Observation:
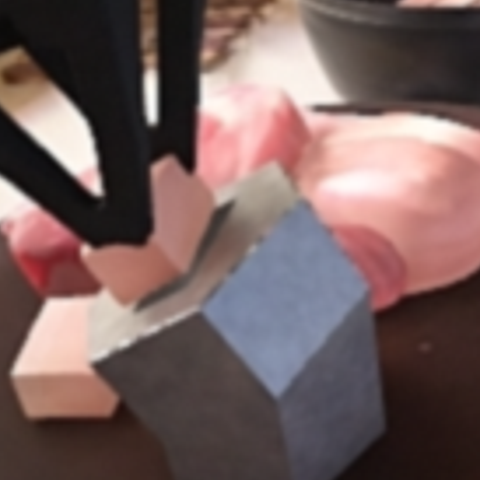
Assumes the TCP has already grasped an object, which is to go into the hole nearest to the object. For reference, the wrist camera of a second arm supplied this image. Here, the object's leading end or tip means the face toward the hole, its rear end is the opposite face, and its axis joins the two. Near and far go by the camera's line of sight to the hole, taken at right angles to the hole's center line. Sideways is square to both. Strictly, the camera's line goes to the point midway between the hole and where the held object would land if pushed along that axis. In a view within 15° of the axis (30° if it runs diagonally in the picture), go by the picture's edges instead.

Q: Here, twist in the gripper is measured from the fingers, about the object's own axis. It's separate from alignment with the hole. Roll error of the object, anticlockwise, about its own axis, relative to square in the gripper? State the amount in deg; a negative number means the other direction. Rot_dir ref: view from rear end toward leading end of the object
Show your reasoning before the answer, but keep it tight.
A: Across its leading end, its midline runs from (141, 272) to (203, 235)
Square in the fingers, that would run from (142, 270) to (202, 238)
So it's rolled about 7° anticlockwise
Answer: 7
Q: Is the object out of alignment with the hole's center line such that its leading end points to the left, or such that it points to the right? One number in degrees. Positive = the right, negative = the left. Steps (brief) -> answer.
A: Leading end at (171, 254)
10 mm back along its center line: (148, 225)
If it were straight, that would be at (148, 226)
The difference has a component of 0.4 px to the right
At about 3.97 px/mm, that's 0.4 / 3.97 = 0.1 mm
Its rear end leans asin(0.1 / 10) = 1° that way, so its leading end points to the left
Answer: -1
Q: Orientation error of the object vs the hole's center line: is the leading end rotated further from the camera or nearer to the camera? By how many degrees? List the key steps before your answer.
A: If it were straight, the object would be seen about 73° from end-on
It's seen about 73° from end-on
Its rear end leans 73 - 73 = 0°
Answer: 0°
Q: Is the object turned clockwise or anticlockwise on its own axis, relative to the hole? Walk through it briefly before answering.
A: Across its leading end, its midline runs from (141, 272) to (203, 235)
Matched to the hole, that would run from (143, 269) to (201, 239)
So it's rolled about 9° anticlockwise
Answer: anticlockwise
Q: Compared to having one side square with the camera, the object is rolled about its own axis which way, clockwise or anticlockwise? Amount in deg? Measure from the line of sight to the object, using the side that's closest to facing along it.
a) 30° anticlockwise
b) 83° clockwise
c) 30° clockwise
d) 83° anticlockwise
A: c
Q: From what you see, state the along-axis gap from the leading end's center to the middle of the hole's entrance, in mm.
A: 2.1
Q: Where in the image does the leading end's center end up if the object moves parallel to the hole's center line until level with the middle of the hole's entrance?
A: (176, 260)
